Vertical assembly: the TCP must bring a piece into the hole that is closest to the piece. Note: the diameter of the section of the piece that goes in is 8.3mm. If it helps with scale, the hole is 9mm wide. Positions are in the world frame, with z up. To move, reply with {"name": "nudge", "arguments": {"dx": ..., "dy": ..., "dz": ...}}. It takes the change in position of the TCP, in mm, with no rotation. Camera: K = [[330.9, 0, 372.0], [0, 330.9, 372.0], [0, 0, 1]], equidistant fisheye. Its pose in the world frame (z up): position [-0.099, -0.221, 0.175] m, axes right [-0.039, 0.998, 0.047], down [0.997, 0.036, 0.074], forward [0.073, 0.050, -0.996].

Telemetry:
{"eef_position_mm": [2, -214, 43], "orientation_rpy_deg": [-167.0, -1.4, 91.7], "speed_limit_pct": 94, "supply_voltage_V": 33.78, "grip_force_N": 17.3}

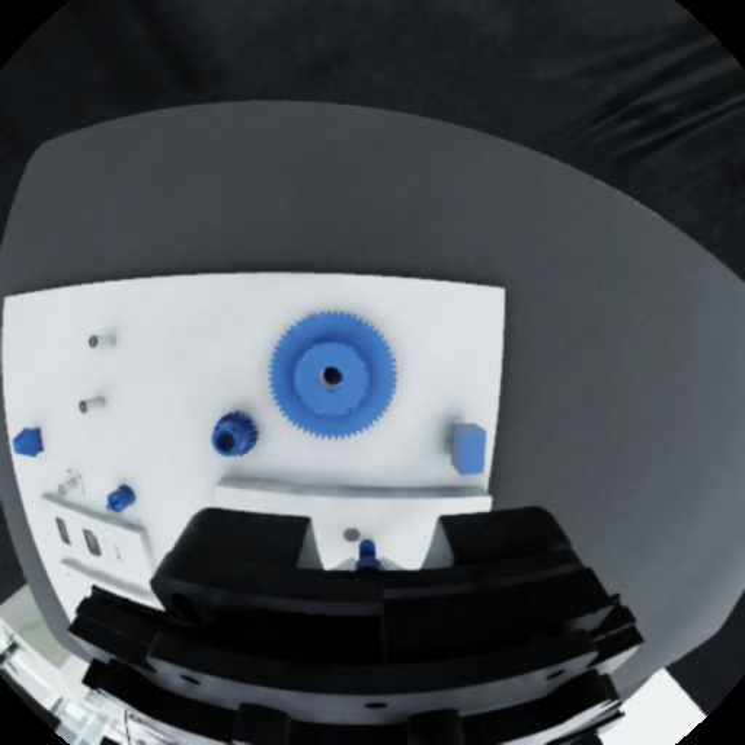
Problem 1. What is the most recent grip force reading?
17.3 N
